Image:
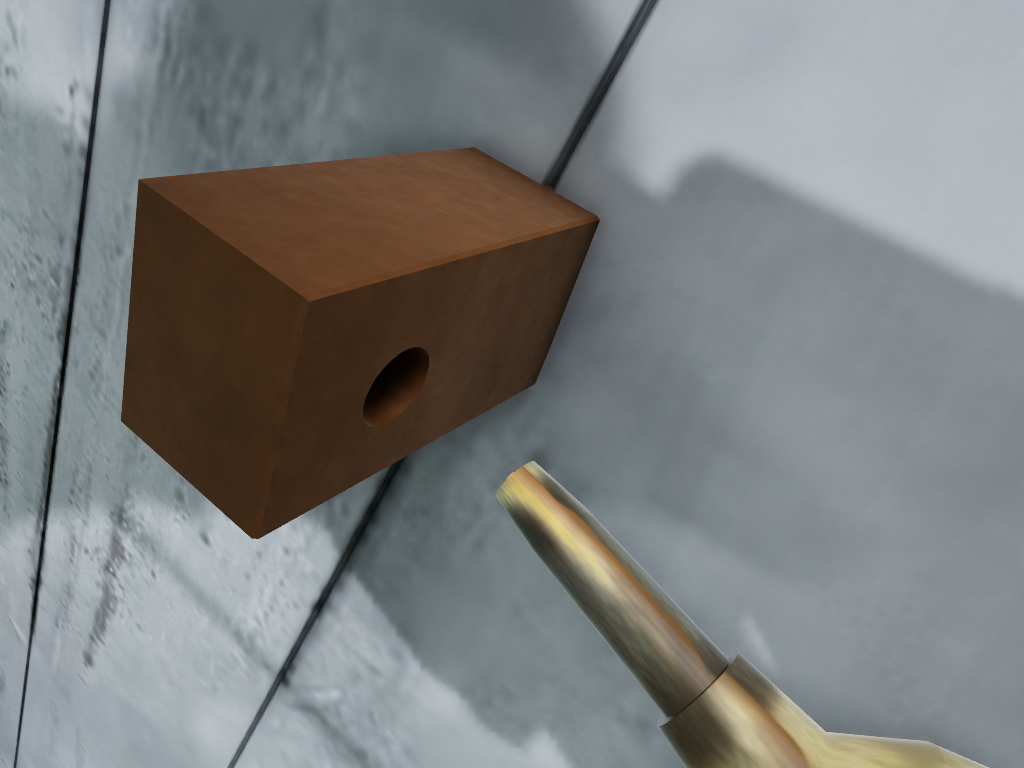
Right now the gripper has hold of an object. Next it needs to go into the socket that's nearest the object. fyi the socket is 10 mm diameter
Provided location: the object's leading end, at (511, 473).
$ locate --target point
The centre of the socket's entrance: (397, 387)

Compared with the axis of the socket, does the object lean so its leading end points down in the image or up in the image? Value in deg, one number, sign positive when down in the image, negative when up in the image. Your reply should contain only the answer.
-13
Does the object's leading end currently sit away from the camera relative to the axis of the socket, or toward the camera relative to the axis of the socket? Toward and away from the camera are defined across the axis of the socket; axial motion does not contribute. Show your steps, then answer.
Leading end at (511, 473), socket at (397, 387)
Gap along the axis ≈ 13.7 mm
Pushed straight in, it lands at (418, 405)
Its miss has a component of 27.8 px away from the camera
Scale that way ≈ 3.92 px/mm
Offset = 27.8 / 3.92 = 7.1 mm
Answer: Away
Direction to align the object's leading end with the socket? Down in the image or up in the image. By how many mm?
0.2 mm up
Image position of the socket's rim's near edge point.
(378, 374)
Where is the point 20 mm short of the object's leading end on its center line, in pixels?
(636, 620)
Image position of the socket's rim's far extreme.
(413, 399)
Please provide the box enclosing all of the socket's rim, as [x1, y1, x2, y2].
[363, 347, 429, 426]
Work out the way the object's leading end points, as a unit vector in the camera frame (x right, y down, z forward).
[-0.64, -0.71, 0.31]
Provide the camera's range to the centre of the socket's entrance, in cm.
8.4 cm
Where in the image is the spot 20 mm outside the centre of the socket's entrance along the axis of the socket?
(545, 495)
